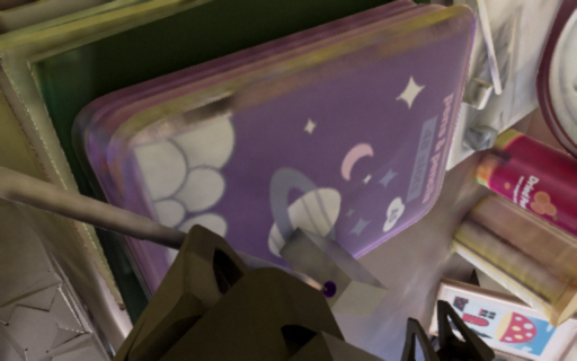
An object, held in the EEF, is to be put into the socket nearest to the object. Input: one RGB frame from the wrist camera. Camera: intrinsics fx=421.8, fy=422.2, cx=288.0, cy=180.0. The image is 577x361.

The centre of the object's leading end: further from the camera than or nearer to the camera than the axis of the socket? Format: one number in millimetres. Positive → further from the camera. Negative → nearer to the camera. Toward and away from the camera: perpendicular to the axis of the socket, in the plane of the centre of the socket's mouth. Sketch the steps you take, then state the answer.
Leading end at [326, 289], socket at [329, 289]
Gap along the axis ≈ 2.9 mm
Pushed straight in, it lands at [329, 290]
Its miss has a component of 0.3 px nearer to the camera
Scale that way ≈ 1.55 px/mm
Offset = 0.3 / 1.55 = 0.2 mm
Answer: -0.2
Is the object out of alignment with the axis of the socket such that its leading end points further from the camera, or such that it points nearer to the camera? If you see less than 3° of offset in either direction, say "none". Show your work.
If it were straight, the object would be seen about 33° from end-on
It's seen about 34° from end-on
Its tail end leans 34 - 33 = 1° further from the camera, so its leading end points nearer to the camera
Answer: none
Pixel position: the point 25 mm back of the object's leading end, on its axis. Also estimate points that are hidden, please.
[299, 280]
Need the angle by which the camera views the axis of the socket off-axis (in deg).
33
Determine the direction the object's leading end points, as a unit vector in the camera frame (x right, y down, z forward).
[0.61, 0.36, 0.71]
